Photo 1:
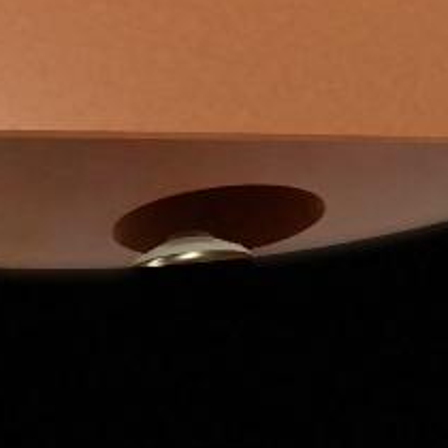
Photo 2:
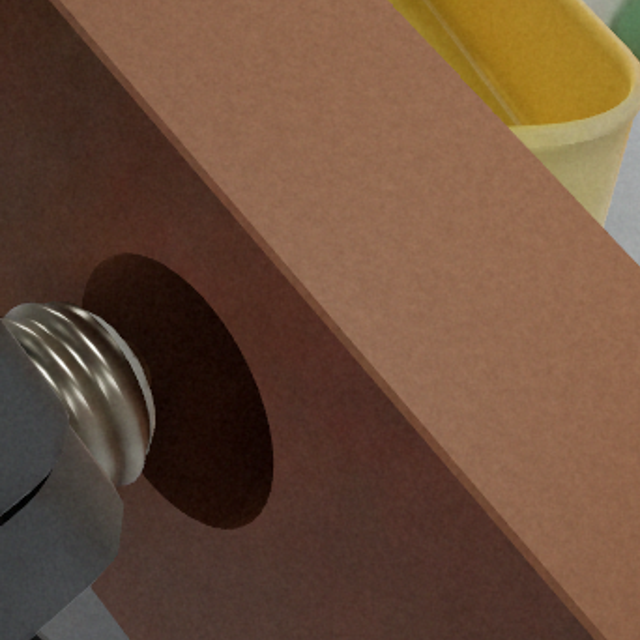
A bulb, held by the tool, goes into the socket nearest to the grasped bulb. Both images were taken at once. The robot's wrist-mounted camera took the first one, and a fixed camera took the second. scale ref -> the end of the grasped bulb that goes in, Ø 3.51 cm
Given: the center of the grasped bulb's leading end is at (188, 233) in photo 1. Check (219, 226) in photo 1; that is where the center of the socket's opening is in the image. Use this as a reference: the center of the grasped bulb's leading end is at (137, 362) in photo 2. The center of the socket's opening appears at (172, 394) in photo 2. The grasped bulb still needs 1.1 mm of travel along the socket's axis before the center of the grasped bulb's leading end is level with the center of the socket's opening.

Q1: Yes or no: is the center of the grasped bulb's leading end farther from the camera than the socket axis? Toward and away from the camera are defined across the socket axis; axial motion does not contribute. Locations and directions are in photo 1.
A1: no
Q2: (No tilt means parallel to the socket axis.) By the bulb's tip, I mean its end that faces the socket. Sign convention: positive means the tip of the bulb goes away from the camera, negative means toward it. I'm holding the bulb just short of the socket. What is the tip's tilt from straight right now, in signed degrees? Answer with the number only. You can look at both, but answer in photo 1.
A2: -3
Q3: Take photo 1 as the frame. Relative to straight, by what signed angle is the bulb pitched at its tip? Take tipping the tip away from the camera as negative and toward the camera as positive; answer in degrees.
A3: +3°
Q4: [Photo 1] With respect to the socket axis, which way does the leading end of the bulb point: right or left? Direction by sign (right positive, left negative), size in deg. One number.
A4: 0
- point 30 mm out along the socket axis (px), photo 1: (241, 401)
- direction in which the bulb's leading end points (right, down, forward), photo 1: [-0.11, -0.92, 0.38]
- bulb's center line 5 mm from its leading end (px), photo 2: (101, 381)
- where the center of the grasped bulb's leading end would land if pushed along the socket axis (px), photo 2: (145, 359)
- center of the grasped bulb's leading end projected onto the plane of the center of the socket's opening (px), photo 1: (187, 226)
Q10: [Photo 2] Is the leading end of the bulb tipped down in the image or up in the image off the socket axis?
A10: up
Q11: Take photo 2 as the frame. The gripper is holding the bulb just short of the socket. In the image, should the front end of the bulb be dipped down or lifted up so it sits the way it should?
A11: down
